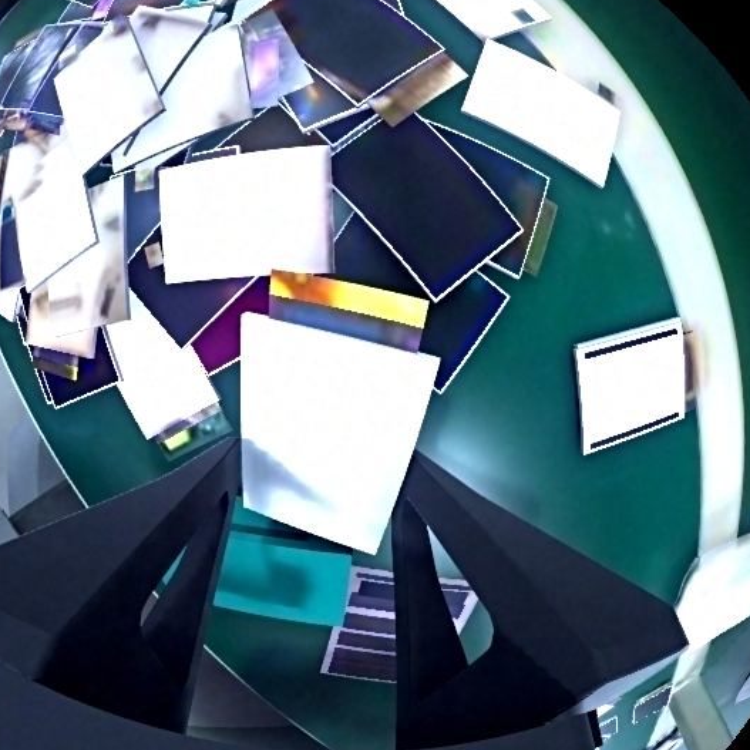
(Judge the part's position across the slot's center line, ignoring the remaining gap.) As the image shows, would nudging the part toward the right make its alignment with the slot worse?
Yes

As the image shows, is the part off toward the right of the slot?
Yes

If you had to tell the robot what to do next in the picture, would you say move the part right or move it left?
I'd say move it left.

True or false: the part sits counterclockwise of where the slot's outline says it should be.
False.

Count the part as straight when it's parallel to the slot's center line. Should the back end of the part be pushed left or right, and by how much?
Left, 7°

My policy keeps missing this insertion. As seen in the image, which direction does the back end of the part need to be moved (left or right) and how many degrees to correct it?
Left, 7 degrees

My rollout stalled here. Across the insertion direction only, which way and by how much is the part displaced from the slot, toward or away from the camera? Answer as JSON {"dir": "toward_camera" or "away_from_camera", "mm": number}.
{"dir": "toward_camera", "mm": 11.7}

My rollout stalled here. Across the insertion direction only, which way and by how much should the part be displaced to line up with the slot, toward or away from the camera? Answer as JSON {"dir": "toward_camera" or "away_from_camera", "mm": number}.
{"dir": "away_from_camera", "mm": 11.7}

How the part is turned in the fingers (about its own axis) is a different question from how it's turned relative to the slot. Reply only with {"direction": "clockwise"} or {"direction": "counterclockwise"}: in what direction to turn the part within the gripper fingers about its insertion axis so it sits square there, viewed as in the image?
{"direction": "counterclockwise"}
